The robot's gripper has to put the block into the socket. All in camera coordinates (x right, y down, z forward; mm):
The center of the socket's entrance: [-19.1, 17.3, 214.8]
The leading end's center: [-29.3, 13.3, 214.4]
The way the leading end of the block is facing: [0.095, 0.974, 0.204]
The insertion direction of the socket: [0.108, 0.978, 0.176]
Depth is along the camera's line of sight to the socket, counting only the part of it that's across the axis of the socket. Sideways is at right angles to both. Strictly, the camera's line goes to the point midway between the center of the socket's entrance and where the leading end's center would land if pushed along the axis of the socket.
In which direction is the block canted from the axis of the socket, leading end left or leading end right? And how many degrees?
left, 1°

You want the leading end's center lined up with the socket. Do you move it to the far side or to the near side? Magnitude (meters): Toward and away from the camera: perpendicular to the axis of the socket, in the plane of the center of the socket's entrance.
near side, 0.002 m

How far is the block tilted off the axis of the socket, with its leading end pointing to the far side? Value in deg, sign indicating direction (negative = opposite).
2

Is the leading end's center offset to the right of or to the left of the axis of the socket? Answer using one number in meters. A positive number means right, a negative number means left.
-0.010
